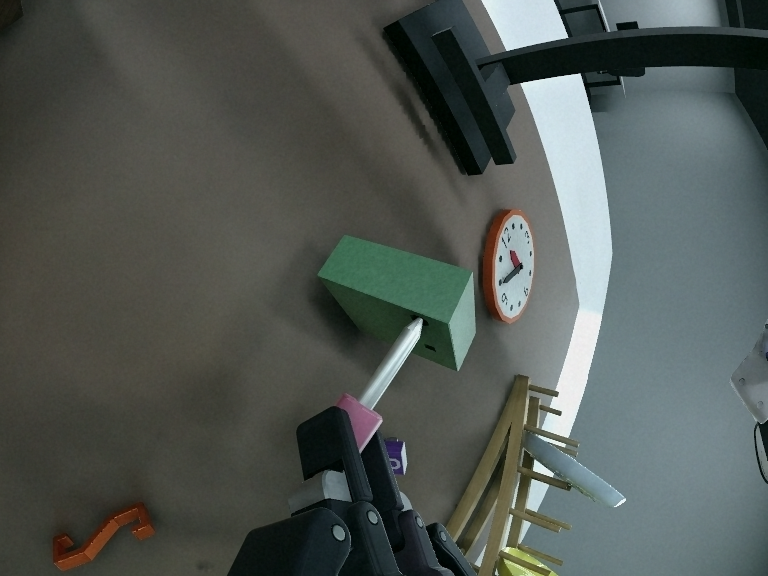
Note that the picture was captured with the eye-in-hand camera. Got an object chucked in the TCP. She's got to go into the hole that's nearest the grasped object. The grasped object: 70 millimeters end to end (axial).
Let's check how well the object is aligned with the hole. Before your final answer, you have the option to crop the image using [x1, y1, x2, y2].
[370, 290, 470, 390]
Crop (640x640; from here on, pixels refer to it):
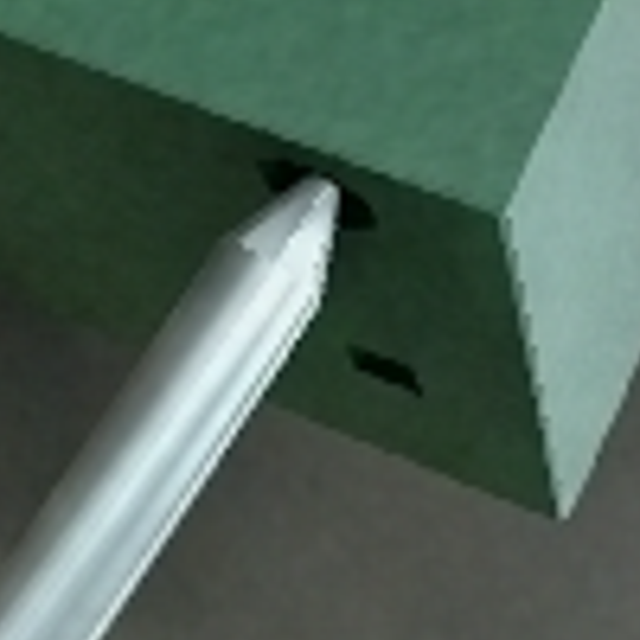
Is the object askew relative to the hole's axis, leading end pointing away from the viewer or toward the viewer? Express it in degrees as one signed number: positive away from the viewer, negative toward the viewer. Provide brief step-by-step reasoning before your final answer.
If it were straight, the object would be seen about 71° from end-on
It's seen about 75° from end-on
Its rear end leans 75 - 71 = 4° away from the viewer, so its leading end points toward the viewer
Answer: -4
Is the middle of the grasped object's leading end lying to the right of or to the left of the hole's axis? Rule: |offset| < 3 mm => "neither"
neither
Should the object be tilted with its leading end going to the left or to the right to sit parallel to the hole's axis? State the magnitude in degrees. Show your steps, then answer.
Leading end at (325, 183)
30 mm back along its center line: (69, 575)
If it were straight, that would be at (108, 594)
The difference has a component of 43.4 px to the left
At about 16.25 px/mm, that's 43.4 / 16.25 = 2.7 mm
Its rear end leans asin(2.7 / 30) = 5° that way, so its leading end points to the right
Answer: left, 5°
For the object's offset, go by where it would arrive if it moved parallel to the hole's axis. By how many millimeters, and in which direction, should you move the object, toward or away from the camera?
6.3 mm away from the camera
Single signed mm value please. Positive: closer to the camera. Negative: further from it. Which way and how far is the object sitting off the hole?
6.3
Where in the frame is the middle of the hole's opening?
(317, 194)
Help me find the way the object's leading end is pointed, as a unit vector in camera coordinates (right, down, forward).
[0.55, -0.79, 0.27]
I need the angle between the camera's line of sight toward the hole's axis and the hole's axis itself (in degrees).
71°
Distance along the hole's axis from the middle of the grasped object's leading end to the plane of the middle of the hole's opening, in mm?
1.2 mm
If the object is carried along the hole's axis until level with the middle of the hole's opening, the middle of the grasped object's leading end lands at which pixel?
(333, 168)
